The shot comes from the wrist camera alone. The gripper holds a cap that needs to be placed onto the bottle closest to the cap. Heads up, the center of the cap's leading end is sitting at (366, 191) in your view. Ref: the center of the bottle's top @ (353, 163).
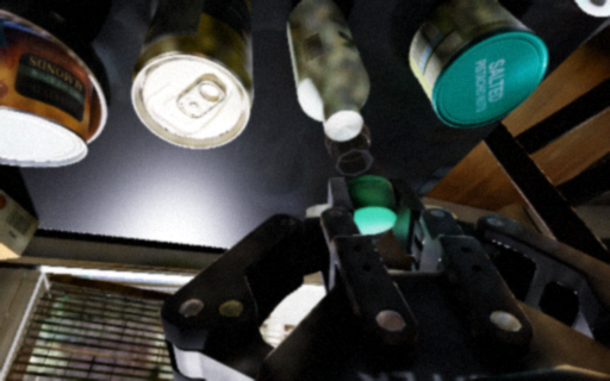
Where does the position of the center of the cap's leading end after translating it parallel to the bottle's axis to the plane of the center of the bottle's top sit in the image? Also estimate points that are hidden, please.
(357, 162)
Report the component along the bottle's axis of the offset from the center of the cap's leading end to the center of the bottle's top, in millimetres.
20
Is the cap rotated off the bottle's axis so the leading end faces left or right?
right
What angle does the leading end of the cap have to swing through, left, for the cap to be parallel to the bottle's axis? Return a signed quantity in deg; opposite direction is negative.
7
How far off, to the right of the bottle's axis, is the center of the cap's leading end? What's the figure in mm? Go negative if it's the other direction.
2
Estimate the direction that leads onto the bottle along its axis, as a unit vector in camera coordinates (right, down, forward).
[-0.11, -0.76, 0.63]
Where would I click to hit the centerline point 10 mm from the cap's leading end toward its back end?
(369, 208)
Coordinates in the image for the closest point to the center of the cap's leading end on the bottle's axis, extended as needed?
(362, 192)
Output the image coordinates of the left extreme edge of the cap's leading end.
(341, 196)
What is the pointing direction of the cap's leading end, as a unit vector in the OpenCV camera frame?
[0.00, -0.78, 0.62]
